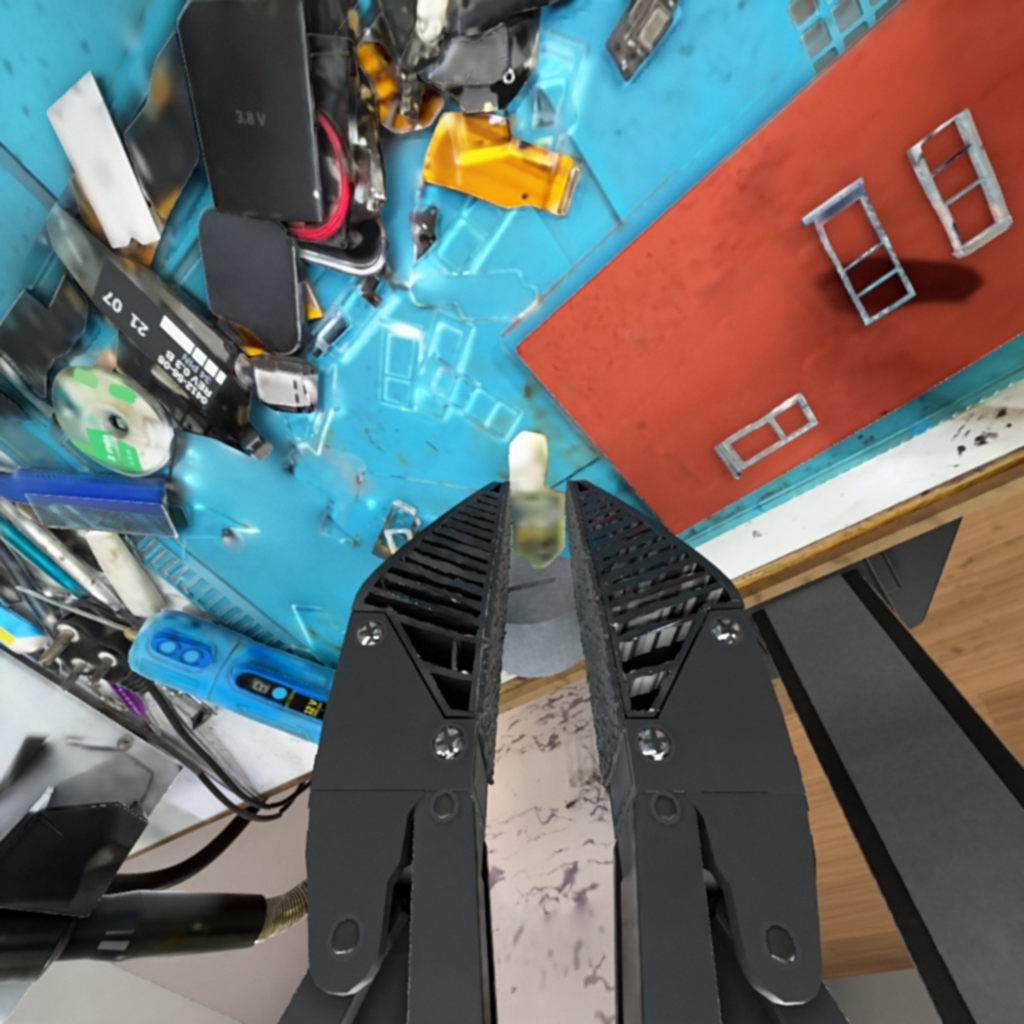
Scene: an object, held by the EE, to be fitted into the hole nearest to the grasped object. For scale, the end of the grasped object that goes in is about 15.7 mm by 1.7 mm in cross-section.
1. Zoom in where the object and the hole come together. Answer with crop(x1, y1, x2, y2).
crop(420, 370, 720, 670)
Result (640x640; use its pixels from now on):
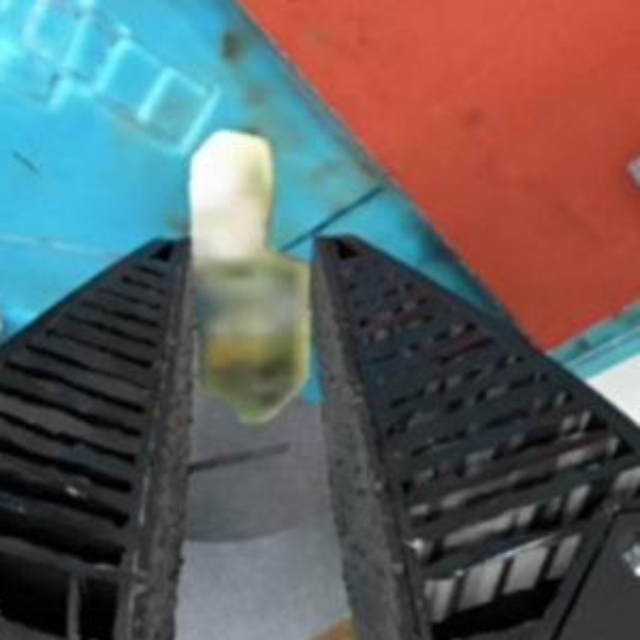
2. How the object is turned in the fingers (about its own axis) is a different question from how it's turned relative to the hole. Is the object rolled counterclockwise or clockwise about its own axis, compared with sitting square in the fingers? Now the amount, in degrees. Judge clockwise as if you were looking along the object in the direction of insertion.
Counterclockwise, 3°
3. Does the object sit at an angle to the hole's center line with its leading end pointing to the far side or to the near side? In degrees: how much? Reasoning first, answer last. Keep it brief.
If it were straight, the object would be seen about 54° from end-on
It's seen about 48° from end-on
Its rear end leans 54 - 48 = 6° to the near side, so its leading end points to the far side
Final answer: Far side, 6°
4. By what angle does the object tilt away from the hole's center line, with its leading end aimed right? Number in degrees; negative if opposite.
1
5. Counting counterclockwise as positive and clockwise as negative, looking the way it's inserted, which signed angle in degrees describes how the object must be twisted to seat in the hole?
8°
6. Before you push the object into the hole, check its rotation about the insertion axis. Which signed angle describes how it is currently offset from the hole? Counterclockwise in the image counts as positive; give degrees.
-8°
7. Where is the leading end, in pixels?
(259, 421)
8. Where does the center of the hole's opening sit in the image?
(234, 458)
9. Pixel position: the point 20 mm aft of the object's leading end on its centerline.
(241, 307)
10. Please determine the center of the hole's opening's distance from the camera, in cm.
15.0 cm
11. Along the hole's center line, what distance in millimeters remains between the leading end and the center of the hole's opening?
6.0 mm
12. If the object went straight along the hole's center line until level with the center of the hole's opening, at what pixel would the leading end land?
(264, 455)
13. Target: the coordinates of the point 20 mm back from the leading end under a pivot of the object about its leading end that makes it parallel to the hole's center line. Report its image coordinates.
(241, 298)
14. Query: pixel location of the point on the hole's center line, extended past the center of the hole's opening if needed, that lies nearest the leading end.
(228, 425)
